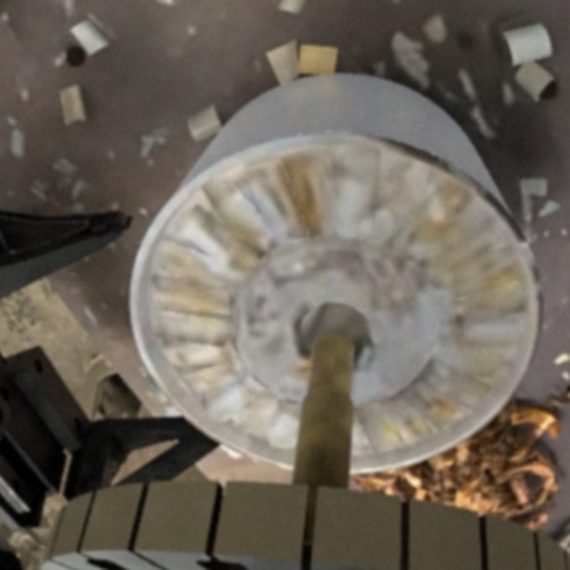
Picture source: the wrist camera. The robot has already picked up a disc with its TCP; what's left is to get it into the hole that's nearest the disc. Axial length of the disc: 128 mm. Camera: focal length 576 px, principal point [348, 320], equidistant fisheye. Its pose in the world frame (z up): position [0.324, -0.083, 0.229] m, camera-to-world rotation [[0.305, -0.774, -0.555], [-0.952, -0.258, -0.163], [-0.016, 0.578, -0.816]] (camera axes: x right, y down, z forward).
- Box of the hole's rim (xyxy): [295, 303, 374, 367]

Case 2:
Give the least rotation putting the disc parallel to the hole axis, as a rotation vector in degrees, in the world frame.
[-2, 13, 0]
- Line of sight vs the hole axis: 37°

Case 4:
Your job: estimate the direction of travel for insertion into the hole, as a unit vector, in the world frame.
[0.00, 0.00, -1.00]
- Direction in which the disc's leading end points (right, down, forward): [0.06, -0.74, 0.67]
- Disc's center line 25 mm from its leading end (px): [327, 414]
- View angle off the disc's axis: 51°

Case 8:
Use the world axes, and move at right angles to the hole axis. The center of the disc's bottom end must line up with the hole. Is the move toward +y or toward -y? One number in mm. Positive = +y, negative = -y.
0.5
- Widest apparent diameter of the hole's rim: 80 px
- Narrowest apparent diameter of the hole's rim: 63 px
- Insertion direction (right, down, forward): [0.02, -0.58, 0.82]

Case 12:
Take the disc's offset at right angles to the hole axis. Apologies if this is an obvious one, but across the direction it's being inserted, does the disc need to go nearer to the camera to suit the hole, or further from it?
nearer

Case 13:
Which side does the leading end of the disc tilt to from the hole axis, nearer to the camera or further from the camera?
Nearer

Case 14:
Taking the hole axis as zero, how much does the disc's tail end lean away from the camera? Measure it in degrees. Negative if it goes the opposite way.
13

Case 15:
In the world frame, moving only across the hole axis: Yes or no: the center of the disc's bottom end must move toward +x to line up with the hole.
Yes

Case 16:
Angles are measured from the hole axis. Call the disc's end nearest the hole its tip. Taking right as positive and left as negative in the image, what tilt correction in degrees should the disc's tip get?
-2°

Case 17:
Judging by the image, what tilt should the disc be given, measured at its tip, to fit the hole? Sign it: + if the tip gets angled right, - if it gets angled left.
-2°
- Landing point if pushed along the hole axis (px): [333, 343]
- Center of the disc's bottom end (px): [333, 347]
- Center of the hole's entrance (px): [334, 336]
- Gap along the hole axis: 2.1 mm
